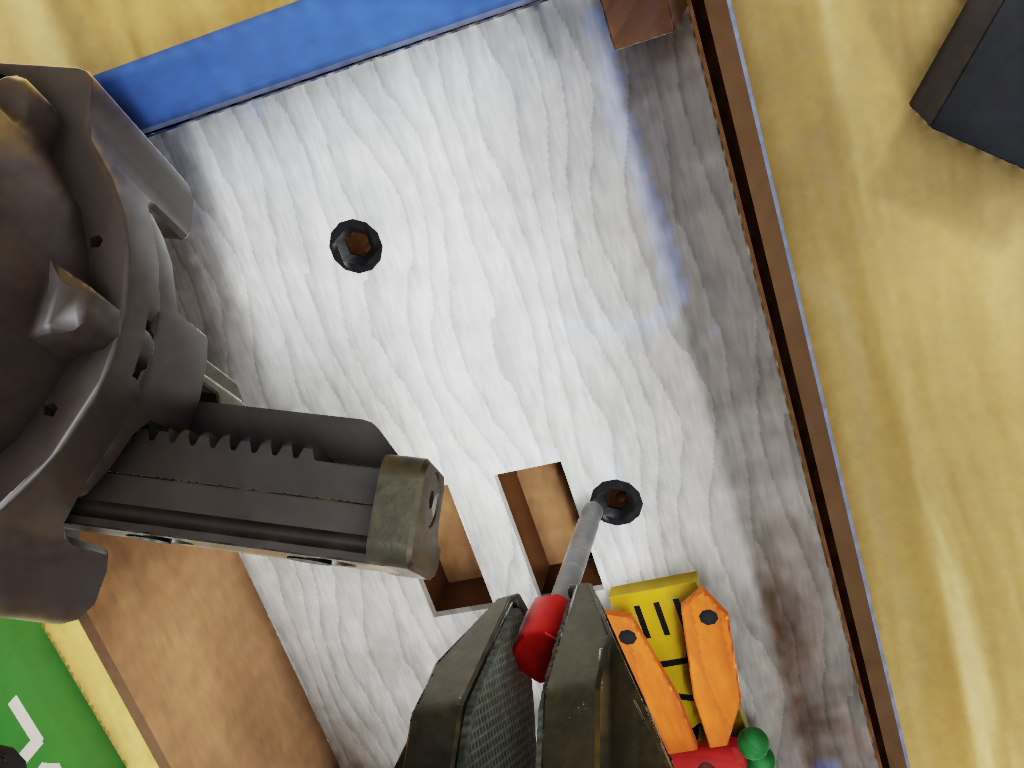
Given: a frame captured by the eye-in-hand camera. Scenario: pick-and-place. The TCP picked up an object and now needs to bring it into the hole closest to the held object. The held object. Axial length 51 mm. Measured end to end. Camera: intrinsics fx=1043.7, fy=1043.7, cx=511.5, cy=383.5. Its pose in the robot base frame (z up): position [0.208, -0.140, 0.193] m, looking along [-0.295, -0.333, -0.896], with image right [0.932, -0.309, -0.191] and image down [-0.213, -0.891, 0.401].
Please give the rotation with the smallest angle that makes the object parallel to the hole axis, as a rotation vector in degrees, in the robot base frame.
[4, 1, 0]
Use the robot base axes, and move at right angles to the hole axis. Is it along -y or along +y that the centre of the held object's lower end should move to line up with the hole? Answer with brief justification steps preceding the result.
Move right ≈ 3.9 mm, along [0.89, -0.45, 0.00]
Move farther from the camera ≈ 0.0 mm, along [-0.45, -0.89, 0.00]
y: 3.9 × -0.45 + 0.0 × -0.89 = -1.8 mm
Answer: -y
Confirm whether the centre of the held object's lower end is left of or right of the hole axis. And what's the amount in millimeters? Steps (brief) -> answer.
Leading end at (594, 504), hole at (616, 502)
Gap along the axis ≈ 2.6 mm
Pushed straight in, it lands at (596, 497)
Its miss has a component of 20.4 px left
Scale that way ≈ 5.17 px/mm
Offset = 20.4 / 5.17 = 3.9 mm
Answer: left, 3.9 mm
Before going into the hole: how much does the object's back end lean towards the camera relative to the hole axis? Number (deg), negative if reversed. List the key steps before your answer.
If it were straight, the object would be seen about 31° from end-on
It's seen about 28° from end-on
Its back end leans 31 - 28 = 3° closer to the camera, so its leading end points farther from the camera
Answer: 3
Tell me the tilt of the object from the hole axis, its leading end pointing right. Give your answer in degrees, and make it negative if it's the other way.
3
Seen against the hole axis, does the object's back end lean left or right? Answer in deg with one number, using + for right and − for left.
-3
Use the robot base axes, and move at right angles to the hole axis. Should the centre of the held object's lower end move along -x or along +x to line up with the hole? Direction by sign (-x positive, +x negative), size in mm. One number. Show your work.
Move right ≈ 3.9 mm, along [0.89, -0.45, 0.00]
Move farther from the camera ≈ 0.0 mm, along [-0.45, -0.89, 0.00]
x: 3.9 × 0.89 + 0.0 × -0.45 = 3.5 mm
Answer: -3.5
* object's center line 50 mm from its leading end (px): (543, 654)
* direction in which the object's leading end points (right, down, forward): [0.23, -0.34, 0.91]
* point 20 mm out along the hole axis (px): (604, 559)
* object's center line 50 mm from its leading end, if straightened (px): (554, 672)
